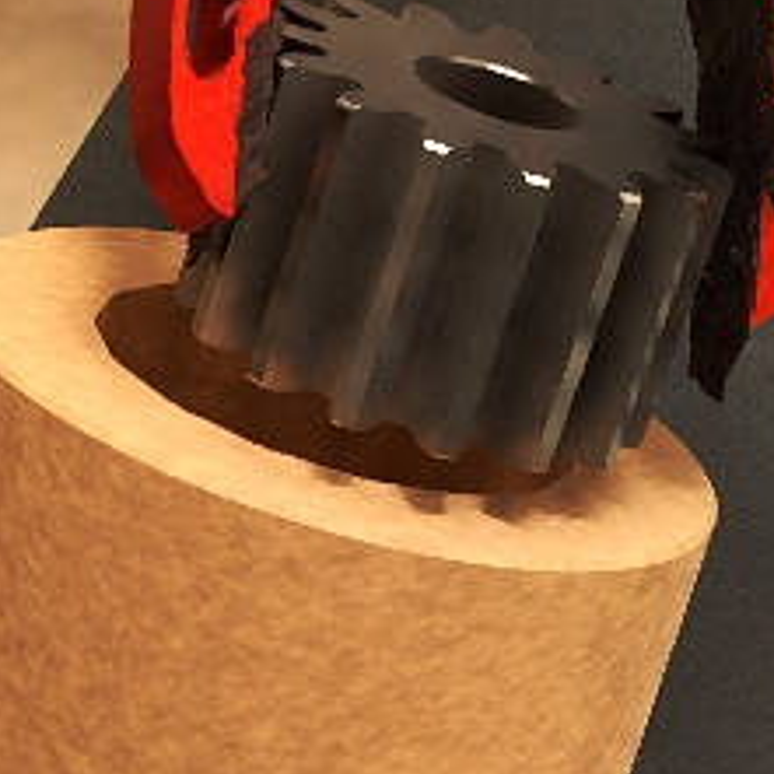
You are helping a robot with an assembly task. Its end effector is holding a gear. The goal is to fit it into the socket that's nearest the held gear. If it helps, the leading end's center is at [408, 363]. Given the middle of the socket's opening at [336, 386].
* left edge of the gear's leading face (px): [175, 285]
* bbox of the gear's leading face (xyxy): [172, 258, 638, 475]
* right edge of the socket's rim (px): [575, 462]
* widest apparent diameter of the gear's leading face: 491 px
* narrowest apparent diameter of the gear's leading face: 158 px
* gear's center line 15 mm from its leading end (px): [461, 206]
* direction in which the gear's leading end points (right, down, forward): [-0.30, 0.89, 0.34]
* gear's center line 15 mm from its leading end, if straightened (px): [459, 204]
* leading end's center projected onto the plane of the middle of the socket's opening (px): [388, 427]
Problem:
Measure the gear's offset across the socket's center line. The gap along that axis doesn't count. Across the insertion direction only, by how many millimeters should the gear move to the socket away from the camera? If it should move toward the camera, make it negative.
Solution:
+6.7 mm
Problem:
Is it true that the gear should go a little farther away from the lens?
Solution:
Yes
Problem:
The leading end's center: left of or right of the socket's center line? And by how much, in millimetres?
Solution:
5.4 mm right
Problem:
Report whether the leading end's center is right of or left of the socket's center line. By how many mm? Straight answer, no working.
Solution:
5.4 mm right
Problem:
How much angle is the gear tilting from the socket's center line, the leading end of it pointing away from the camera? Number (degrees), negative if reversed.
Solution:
1
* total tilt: 1°
